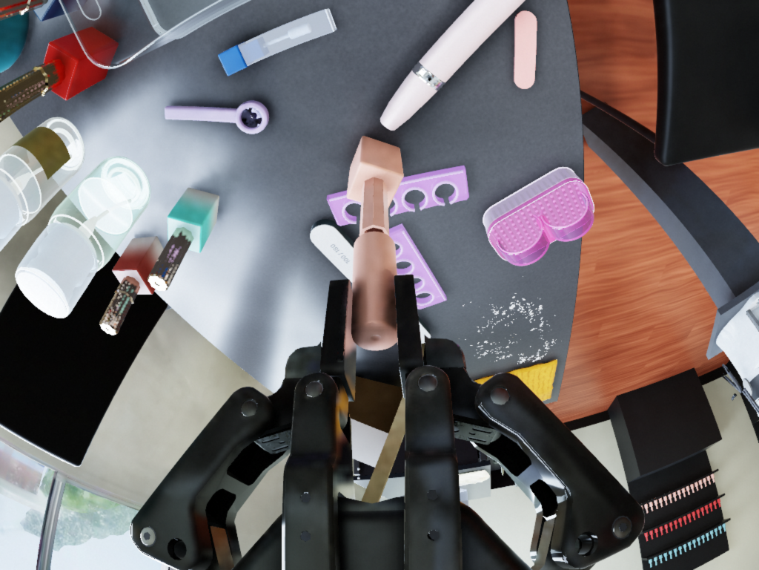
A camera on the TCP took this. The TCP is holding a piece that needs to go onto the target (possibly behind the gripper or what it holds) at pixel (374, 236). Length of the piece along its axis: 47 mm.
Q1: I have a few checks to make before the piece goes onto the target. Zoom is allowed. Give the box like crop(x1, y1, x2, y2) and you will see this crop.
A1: crop(310, 170, 490, 350)
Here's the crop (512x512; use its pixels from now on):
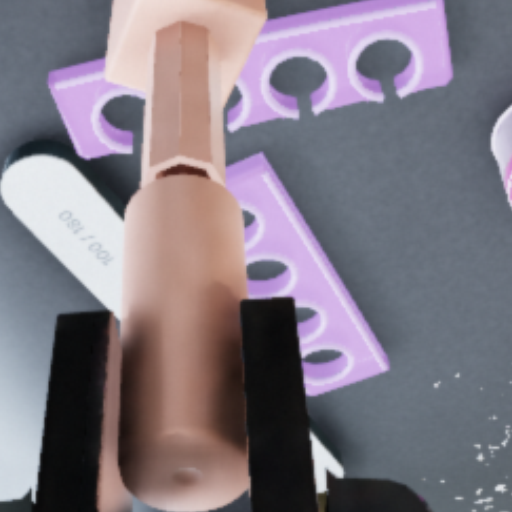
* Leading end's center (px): (183,222)
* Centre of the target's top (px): (183,189)
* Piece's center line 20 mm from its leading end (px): (184,315)
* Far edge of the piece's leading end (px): (183,266)
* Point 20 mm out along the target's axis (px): (182,276)
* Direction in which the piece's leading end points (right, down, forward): [-0.02, -0.71, 0.70]
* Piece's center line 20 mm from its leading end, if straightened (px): (183,318)
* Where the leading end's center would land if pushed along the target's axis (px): (183,178)
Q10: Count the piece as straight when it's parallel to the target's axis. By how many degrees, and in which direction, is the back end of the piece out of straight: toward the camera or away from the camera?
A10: 2°, toward the camera
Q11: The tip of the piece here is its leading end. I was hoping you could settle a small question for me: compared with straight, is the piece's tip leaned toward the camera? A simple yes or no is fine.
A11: No
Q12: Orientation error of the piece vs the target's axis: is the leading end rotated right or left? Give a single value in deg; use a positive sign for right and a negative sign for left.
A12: -1
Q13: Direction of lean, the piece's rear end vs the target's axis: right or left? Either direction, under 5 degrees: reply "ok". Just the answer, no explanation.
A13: ok
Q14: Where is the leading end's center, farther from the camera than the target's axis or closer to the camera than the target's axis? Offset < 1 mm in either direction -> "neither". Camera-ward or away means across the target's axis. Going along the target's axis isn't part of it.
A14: Closer
